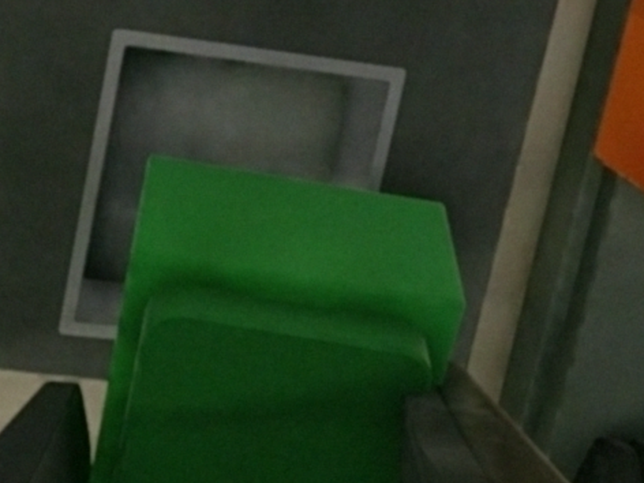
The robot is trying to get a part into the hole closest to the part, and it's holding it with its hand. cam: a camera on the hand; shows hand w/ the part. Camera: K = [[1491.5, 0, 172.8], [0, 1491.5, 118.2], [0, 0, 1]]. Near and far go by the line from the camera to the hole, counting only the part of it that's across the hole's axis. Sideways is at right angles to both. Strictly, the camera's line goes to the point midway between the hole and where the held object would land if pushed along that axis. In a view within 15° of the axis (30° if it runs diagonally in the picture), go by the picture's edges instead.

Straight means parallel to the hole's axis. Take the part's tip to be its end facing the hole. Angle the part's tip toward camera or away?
away
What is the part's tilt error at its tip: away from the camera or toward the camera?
The tip is off by 3° toward the camera.
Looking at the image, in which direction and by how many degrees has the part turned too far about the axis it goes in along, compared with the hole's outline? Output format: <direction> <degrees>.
counterclockwise 2
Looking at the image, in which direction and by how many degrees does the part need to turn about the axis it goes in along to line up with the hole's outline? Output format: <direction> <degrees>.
clockwise 2
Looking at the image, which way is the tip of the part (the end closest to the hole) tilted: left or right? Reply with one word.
right
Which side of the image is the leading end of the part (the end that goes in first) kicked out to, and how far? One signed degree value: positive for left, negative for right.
-15°
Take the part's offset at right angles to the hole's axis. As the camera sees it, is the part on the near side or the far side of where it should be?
the far side
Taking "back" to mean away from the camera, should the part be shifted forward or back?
forward
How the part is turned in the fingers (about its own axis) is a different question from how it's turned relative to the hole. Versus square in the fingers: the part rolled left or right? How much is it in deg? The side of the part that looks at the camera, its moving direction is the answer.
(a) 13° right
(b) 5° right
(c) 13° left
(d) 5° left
a
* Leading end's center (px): [265, 310]
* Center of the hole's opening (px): [231, 202]
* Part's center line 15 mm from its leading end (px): [267, 395]
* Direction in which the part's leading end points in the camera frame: [0.04, -0.42, 0.91]
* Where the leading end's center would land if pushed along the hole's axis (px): [233, 253]
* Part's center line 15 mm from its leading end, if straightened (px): [300, 370]
